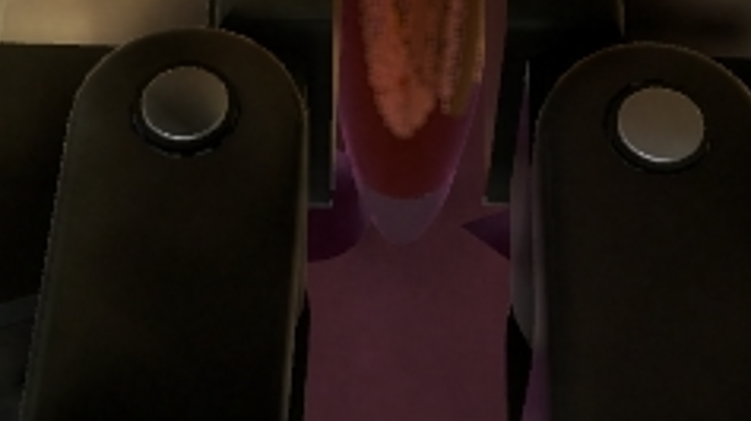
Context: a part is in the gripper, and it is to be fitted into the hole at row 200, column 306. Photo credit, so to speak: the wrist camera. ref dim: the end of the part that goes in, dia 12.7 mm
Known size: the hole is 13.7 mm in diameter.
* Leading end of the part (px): (400,228)
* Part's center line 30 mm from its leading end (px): (408,64)
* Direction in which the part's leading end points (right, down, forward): [-0.01, 0.62, 0.78]
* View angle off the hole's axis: 29 deg
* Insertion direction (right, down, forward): [-0.12, 0.62, 0.78]
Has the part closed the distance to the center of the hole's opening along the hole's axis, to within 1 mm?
No
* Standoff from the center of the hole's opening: 5.0 mm
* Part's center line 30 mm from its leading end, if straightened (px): (448,65)
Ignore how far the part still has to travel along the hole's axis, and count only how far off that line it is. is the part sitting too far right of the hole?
yes
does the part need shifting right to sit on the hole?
no
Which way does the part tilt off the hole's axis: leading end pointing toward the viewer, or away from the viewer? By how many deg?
Away, 1 deg
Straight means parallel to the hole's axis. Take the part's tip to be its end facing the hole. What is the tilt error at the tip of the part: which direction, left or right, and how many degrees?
Right, 6°
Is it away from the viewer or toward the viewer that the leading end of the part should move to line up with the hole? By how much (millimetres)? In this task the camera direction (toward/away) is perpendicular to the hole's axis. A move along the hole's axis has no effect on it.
Away, 3.1 mm
